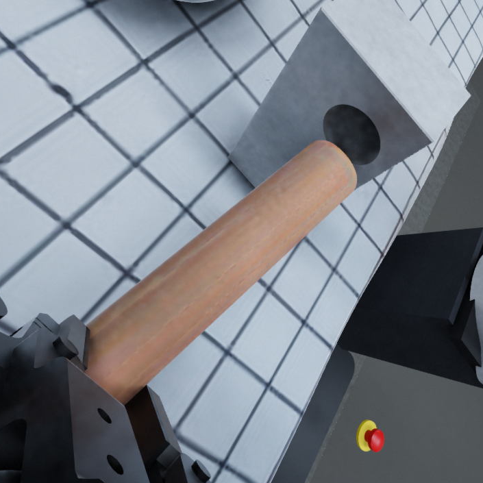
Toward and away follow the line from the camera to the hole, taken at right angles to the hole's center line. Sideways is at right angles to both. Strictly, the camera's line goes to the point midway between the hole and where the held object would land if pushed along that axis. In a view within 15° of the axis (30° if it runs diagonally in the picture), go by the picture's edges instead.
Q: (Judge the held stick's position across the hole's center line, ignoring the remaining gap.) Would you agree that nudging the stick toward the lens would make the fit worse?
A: No
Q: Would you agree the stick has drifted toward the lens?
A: No
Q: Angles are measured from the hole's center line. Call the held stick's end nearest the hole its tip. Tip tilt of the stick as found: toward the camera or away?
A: As found, the tip is tilted 12° toward the camera.
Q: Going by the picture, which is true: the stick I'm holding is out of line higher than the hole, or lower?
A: lower
